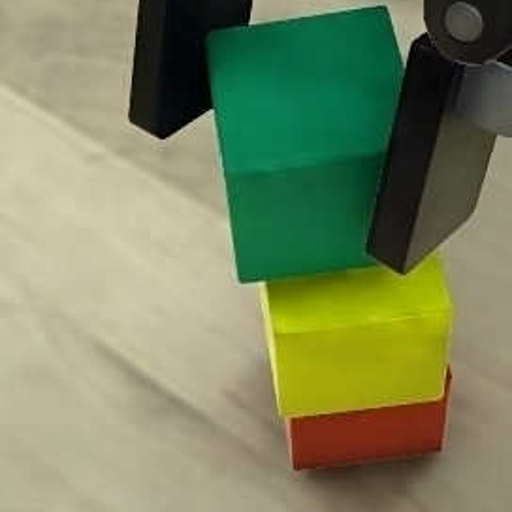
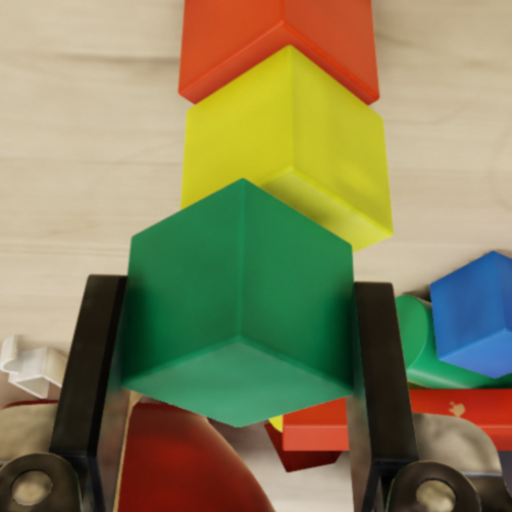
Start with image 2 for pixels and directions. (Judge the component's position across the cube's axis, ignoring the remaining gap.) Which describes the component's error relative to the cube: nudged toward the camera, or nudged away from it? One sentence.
It's nudged toward the camera.

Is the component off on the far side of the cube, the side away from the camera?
No

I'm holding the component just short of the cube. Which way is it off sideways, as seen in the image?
Left.
